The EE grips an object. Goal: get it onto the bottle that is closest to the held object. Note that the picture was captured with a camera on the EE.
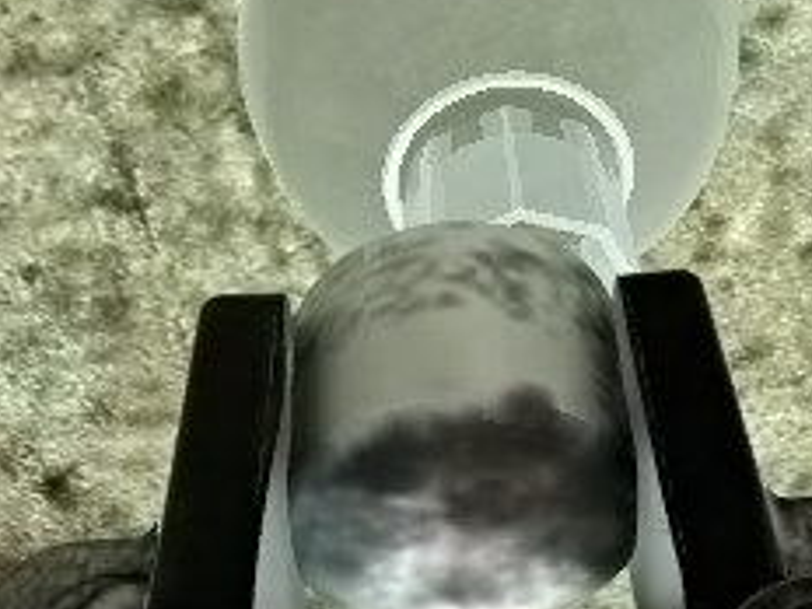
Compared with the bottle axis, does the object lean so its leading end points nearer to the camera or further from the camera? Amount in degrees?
nearer, 1°

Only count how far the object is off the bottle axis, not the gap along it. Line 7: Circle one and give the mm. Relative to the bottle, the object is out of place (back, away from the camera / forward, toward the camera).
Forward, toward the camera, 8 mm

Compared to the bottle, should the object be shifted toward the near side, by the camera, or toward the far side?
Toward the far side, 8 mm.
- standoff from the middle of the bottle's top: 15 mm
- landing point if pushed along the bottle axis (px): (449, 250)
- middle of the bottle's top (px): (525, 305)
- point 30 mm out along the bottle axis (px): (551, 528)
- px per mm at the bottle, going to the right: 10.3
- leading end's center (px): (455, 351)
